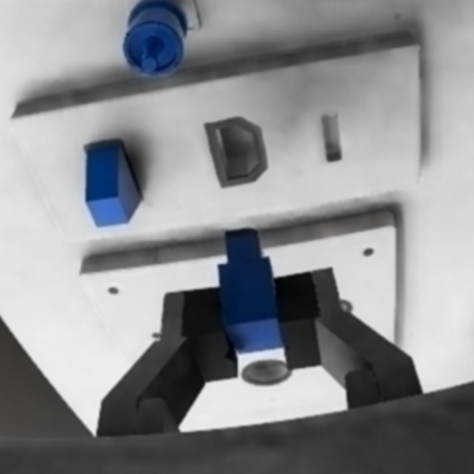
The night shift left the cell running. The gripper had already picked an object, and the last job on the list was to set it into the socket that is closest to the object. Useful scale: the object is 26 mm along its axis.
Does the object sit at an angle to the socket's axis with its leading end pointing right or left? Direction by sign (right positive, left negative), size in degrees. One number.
-2
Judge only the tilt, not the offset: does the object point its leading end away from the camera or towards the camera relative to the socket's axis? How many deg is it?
15° towards
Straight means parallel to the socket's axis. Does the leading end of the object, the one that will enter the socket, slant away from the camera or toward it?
toward
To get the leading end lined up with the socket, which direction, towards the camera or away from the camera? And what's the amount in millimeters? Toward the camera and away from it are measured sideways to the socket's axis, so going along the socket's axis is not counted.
9 mm towards
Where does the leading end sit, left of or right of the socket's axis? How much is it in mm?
0 mm
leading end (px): (245, 244)
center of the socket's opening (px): (238, 153)
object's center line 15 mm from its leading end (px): (251, 296)
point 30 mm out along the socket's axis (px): (243, 225)
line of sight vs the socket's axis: 36°
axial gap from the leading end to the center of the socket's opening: 27 mm
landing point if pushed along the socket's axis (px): (240, 178)
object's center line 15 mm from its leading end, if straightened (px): (248, 288)
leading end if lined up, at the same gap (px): (243, 218)
